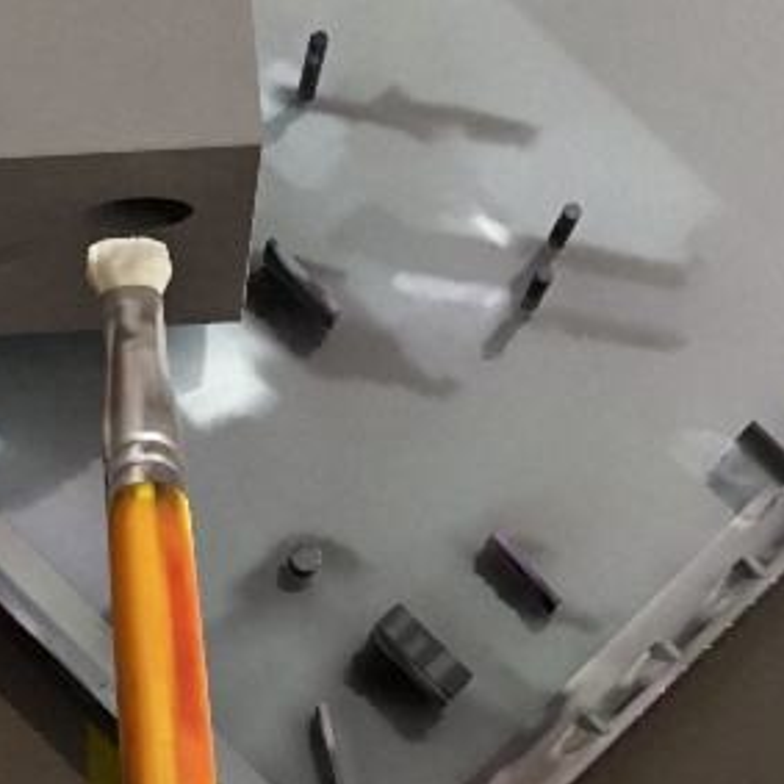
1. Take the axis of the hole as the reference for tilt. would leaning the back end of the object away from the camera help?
yes
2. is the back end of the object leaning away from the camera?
no
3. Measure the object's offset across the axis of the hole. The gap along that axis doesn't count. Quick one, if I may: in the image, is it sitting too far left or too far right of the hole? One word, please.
left
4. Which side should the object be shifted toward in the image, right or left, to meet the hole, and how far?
Right, 1.5 mm
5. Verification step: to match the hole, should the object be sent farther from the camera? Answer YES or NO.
YES
